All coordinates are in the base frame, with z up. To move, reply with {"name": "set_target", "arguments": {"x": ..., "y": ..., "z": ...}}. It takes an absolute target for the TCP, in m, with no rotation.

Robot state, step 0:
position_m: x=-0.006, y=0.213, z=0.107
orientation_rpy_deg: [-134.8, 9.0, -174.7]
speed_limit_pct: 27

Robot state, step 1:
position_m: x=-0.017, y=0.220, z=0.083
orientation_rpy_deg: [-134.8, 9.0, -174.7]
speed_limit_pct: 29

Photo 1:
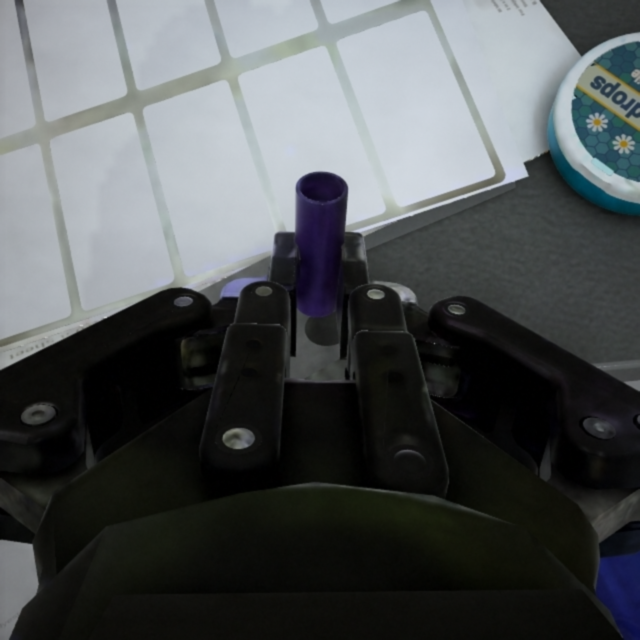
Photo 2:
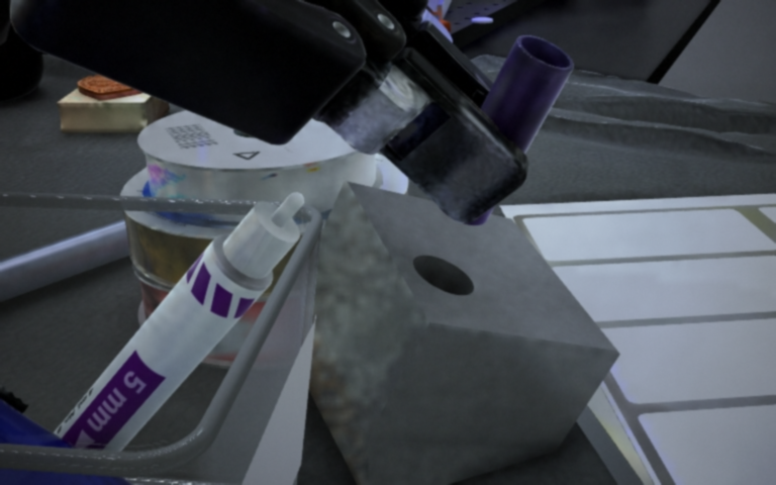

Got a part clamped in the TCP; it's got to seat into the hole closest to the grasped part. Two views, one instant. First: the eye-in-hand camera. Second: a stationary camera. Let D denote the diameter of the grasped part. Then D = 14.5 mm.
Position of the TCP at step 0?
x=-0.006, y=0.213, z=0.107
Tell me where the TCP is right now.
x=-0.017, y=0.220, z=0.083
